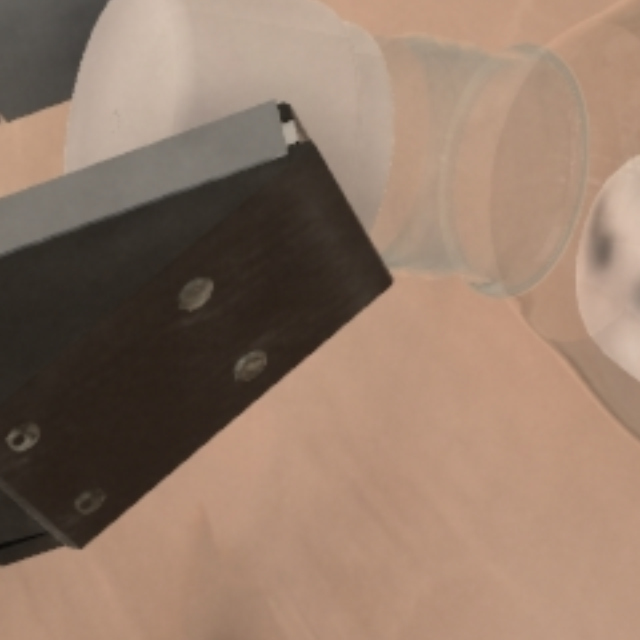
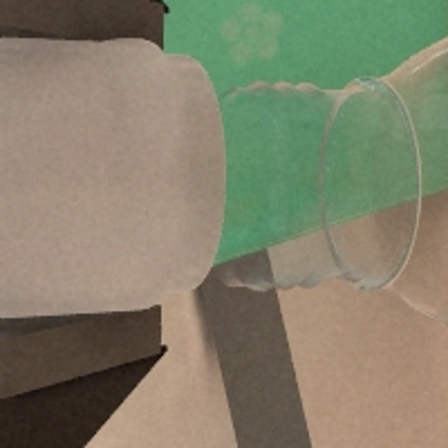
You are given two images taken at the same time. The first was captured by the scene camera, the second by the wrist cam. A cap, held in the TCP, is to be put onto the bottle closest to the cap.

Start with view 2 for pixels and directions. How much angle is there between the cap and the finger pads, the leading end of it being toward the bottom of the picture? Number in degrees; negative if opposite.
-1
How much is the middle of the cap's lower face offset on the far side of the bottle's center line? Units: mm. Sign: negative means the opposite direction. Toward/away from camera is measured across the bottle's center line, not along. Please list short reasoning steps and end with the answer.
View 2: leading end at [186, 173], bottle at [247, 186]
View 1: leading end at [327, 155], bottle at [386, 150]
Let g be the gap along the axis, d the offset away from view 2's camera, and s the offset downward in view 2
s ≈ -1.8 mm
In view 2 it looks 7.0 mm out along the axis: 0.94 g + 0.34 d = 7.0
In view 1 it looks 1.6 mm across the axis (down is positive): -0.69 d - 0.73 s = 1.6
Solving: g = 7.6 mm, d = -0.4 mm
Answer: -0.4
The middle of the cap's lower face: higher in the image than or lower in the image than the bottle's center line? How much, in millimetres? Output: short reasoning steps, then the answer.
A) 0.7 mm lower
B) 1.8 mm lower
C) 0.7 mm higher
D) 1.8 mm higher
Leading end at [186, 173], bottle at [247, 186]
Gap along the axis ≈ 7.6 mm
Pushed straight on, it lands at [248, 172]
Its miss has a component of 14.3 px toward the top of the picture
Scale that way ≈ 7.86 px/mm
Offset = 14.3 / 7.86 = 1.8 mm
Answer: D
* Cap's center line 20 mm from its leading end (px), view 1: [156, 128]
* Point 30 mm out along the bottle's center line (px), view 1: [133, 109]
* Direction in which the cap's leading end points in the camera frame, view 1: [0.88, 0.15, 0.44]
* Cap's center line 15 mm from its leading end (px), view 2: [51, 175]
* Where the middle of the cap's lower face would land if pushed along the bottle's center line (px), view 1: [388, 165]
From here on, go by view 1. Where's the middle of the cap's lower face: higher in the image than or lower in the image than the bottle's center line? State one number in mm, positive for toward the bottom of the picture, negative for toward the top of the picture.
+1.6
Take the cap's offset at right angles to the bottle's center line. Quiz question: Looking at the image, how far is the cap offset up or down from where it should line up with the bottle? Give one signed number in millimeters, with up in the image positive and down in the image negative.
-1.6 mm
